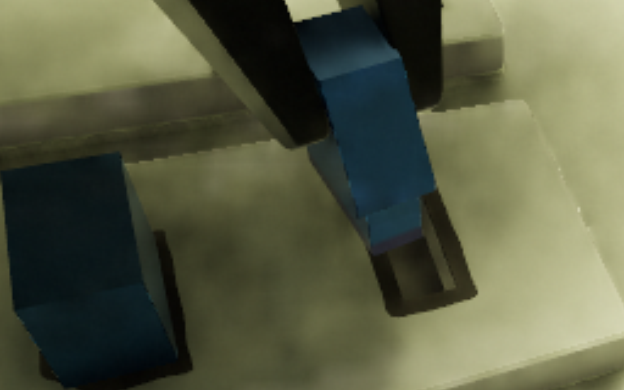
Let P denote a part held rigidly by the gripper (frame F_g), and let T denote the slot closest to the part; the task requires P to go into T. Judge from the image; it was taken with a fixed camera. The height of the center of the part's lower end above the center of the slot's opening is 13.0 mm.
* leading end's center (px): (365, 197)
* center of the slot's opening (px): (412, 241)
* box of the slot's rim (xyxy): [367, 187, 458, 301]
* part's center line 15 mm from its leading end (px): (352, 113)
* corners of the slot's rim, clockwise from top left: (367, 198), (420, 187), (458, 287), (402, 301)
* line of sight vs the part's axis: 41.5 degrees
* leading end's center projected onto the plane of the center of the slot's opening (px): (374, 259)
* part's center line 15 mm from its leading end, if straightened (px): (352, 113)
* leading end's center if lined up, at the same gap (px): (406, 180)
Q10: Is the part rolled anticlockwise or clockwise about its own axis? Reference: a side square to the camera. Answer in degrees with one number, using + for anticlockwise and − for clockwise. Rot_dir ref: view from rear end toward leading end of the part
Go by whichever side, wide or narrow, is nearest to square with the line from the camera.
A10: 18.7
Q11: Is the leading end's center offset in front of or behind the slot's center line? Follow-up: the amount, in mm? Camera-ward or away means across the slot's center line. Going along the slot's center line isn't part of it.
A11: 2 mm in front
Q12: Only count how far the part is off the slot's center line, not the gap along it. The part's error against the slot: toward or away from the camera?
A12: Toward
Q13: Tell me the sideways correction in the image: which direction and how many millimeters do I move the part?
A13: Right, 5 mm
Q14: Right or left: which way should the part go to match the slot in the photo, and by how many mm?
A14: Right, 5 mm
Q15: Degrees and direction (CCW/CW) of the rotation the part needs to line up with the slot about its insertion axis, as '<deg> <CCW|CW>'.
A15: 11.5 CW
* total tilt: 0.2 degrees
